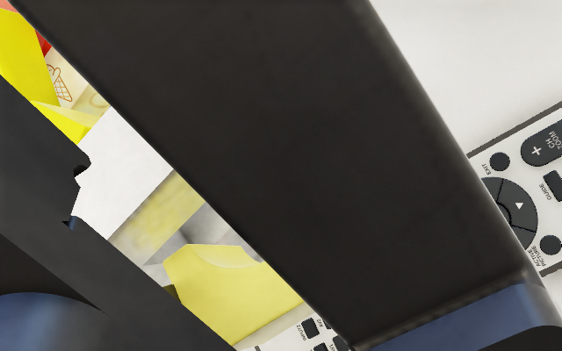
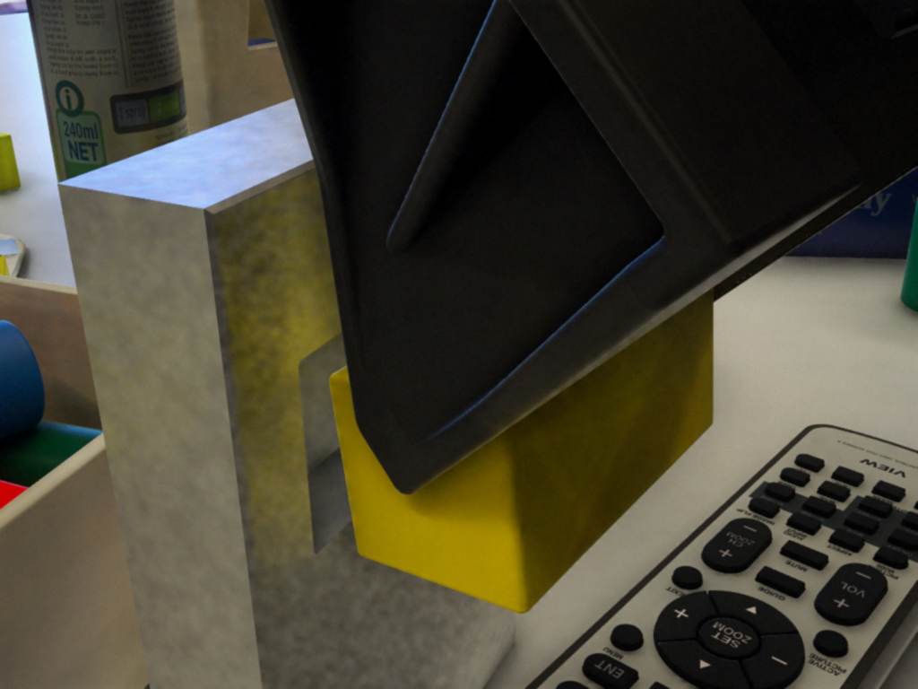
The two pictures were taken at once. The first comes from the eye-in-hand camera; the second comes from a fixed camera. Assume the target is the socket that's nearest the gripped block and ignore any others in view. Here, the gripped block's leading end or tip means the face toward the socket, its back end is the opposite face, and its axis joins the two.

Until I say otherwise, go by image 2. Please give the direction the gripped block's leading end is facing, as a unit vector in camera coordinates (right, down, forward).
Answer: [-0.79, -0.17, 0.59]
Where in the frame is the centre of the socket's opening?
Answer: [413, 372]
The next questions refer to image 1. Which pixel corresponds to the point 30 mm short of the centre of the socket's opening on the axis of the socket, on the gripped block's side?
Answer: [311, 273]
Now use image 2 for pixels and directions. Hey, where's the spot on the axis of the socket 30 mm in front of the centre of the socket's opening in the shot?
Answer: [587, 412]
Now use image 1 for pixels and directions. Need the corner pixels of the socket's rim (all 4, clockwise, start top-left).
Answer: [300, 104], [337, 122], [200, 258], [141, 266]
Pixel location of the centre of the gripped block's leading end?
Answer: [268, 208]
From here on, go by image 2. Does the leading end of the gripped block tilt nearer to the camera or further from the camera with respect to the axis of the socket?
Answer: Further
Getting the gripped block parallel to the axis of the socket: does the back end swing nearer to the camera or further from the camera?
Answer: Further
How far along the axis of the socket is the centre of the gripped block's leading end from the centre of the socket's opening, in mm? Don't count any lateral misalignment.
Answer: 8 mm
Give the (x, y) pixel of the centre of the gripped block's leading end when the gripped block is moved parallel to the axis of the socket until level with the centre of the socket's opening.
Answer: [419, 374]
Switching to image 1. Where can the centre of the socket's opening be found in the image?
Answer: [243, 191]
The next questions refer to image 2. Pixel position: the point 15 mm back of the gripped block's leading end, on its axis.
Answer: [541, 404]
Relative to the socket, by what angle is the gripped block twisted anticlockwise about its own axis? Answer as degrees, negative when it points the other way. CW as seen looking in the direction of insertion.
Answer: 1.2
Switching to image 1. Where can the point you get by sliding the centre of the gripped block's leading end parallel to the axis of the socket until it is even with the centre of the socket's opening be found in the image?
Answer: [250, 186]
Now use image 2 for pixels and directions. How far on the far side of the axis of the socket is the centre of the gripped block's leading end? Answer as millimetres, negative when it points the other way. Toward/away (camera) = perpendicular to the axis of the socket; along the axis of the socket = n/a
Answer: 2
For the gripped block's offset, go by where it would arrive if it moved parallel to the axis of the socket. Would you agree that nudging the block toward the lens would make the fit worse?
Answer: No
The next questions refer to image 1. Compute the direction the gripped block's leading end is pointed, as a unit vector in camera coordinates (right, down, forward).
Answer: [-0.45, -0.83, 0.33]
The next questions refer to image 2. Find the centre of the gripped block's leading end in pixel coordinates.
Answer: [463, 384]
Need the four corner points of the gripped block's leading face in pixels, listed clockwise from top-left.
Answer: [323, 375], [555, 240], [566, 391], [354, 555]
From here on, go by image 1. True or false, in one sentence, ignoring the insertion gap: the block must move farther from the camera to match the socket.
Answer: False, it must not move farther from the camera.
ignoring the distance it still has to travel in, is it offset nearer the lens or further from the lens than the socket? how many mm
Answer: further from the lens, 1 mm
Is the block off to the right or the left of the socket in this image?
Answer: The right
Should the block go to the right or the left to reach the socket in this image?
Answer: The left
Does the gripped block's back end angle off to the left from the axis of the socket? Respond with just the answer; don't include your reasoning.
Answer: Yes
